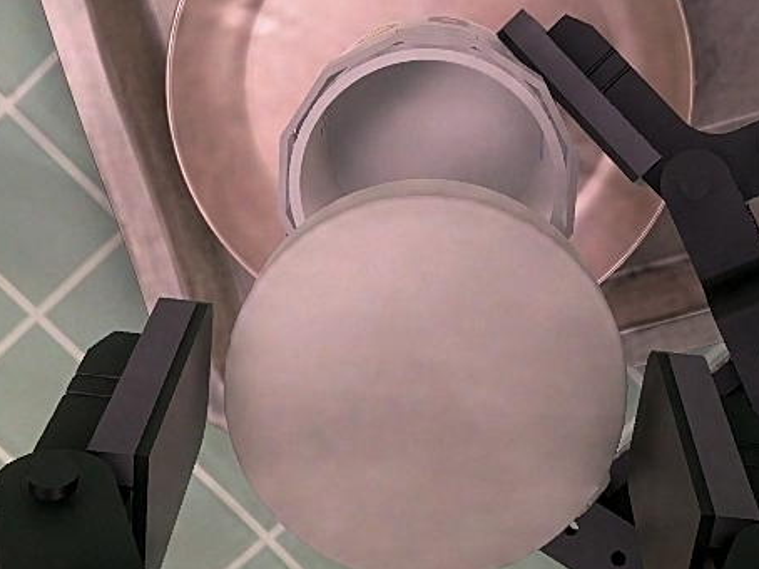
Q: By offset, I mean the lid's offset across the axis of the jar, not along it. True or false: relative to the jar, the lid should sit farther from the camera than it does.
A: False

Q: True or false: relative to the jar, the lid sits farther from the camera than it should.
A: True

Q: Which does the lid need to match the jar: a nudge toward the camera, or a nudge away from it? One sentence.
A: It needs a nudge toward the camera.

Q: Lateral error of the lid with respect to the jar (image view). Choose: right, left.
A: Right

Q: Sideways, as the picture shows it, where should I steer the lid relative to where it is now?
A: Further left

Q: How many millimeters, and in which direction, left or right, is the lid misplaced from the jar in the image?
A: 2.3 mm, right

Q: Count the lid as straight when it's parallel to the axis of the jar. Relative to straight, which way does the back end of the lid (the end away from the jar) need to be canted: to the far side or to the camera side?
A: Far side

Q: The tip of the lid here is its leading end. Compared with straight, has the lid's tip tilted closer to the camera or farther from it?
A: Farther from the camera.
